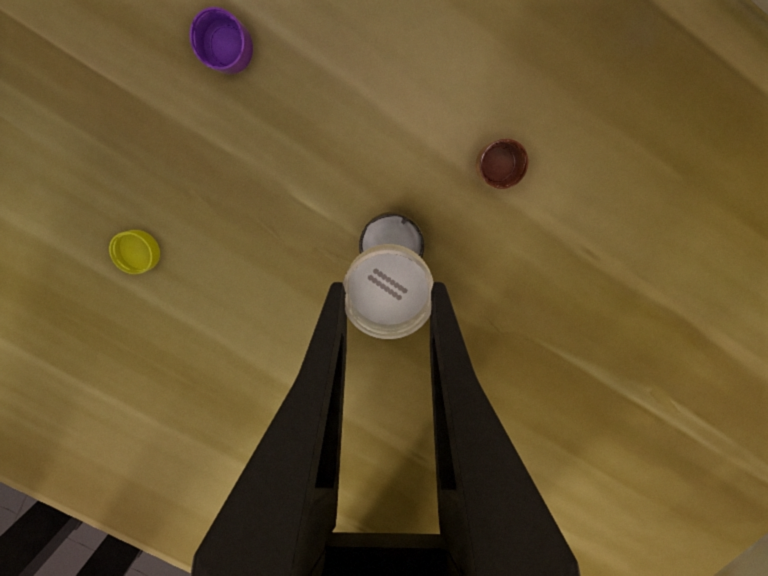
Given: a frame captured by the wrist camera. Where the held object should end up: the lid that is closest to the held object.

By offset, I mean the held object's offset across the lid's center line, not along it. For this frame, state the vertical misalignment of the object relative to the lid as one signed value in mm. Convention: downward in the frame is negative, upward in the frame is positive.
+13 mm

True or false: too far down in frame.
False

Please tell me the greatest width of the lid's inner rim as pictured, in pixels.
62 px

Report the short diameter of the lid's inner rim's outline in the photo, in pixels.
61 px

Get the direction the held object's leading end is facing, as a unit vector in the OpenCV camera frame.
[0.03, -0.30, 0.95]

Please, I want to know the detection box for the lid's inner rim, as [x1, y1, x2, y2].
[360, 215, 422, 276]

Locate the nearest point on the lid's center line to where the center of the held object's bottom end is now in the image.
[384, 321]

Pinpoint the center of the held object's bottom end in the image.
[388, 286]

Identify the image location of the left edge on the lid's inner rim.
[360, 246]

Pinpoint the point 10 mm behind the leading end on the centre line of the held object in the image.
[388, 295]

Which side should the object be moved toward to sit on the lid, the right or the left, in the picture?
left

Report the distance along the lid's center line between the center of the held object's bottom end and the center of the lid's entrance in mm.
Hard to tell from nearly end-on: roughly 128 to 156 mm. A side view would settle it.

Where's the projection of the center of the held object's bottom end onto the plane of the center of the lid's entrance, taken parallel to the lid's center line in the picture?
[393, 226]

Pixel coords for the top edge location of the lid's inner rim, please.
[391, 215]

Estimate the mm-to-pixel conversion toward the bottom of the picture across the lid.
1.5

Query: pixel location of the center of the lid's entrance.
[391, 246]
